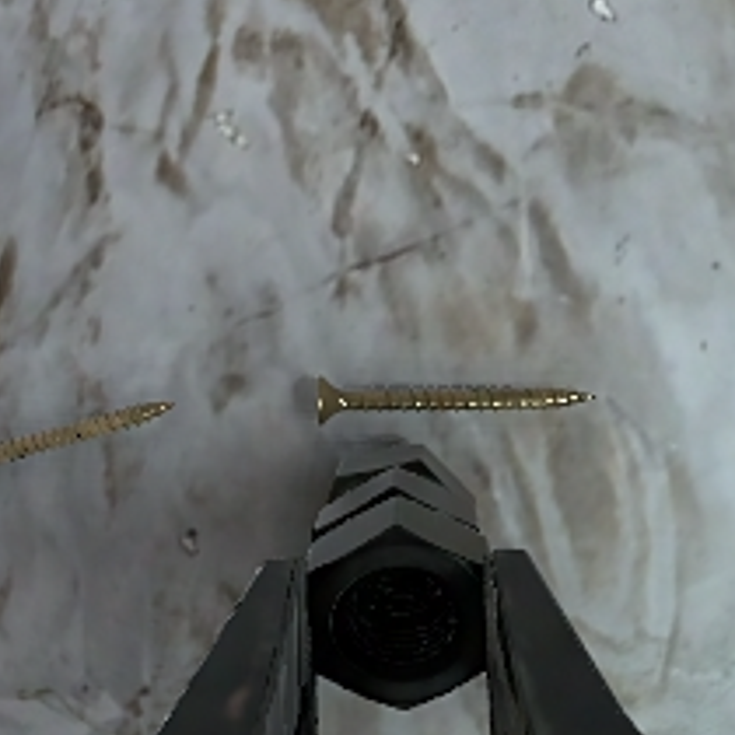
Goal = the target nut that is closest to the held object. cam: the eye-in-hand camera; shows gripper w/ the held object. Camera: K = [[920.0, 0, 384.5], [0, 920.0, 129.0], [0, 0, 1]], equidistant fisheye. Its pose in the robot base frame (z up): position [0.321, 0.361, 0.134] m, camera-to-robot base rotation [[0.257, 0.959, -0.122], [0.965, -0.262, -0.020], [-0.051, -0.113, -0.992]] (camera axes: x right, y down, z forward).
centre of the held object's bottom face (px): (401, 583)
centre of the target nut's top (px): (396, 577)
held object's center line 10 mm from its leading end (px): (400, 618)
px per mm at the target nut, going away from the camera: 7.3
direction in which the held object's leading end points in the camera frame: [0.03, 0.07, 1.00]
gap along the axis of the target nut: 2.5 mm
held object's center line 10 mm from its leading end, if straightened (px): (398, 615)
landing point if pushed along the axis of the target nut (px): (402, 576)
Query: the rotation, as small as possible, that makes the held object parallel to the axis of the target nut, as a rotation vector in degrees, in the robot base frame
[0, -3, 0]
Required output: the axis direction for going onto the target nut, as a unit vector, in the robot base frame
[0.00, 0.00, -1.00]
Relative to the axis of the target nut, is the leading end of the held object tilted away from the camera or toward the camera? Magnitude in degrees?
toward, 2.4°
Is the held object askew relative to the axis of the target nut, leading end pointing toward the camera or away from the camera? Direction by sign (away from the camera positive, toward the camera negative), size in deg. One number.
-2.4
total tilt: 2.7°
